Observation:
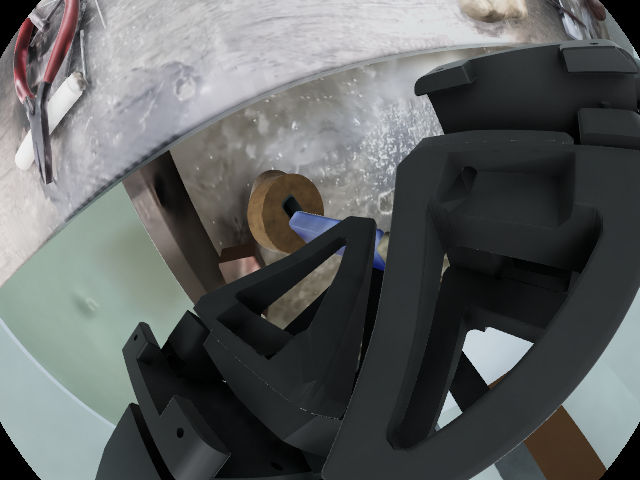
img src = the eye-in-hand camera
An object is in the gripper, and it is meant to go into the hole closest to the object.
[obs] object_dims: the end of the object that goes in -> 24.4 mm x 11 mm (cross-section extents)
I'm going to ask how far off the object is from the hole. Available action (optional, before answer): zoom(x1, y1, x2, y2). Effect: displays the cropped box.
zoom(220, 150, 410, 340)
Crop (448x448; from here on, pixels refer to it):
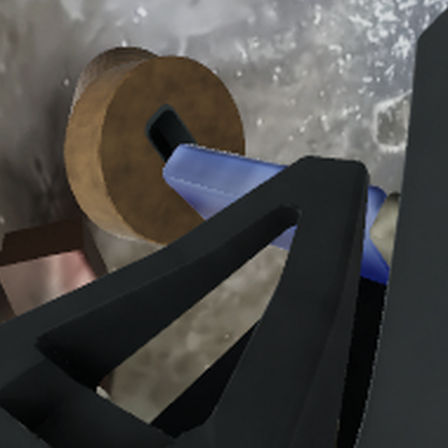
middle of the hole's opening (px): (179, 150)
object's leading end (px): (193, 183)
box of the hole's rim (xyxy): [149, 110, 208, 189]
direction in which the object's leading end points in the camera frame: [-0.68, -0.22, 0.69]
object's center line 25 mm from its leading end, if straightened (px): (266, 187)
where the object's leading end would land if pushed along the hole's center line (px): (146, 181)
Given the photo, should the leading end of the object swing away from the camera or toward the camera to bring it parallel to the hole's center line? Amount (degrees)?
0.9° toward
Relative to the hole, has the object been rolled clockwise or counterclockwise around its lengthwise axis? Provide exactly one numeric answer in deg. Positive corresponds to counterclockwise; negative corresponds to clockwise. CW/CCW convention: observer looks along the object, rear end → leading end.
+10.8
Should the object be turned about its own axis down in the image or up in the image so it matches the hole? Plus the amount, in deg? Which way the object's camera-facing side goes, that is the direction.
10.8° up
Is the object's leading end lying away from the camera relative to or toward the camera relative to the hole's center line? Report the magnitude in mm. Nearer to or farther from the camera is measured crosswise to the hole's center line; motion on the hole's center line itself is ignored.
12.1 mm toward
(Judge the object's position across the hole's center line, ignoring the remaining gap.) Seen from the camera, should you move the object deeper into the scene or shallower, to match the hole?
Deeper
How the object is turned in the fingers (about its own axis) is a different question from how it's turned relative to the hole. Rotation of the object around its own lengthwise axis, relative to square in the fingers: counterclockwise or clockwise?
counterclockwise
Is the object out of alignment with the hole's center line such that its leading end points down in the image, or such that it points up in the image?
up
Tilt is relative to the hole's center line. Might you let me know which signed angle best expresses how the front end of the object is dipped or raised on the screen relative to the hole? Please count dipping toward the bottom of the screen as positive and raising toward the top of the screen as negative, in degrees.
-8.9°
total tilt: 8.9°
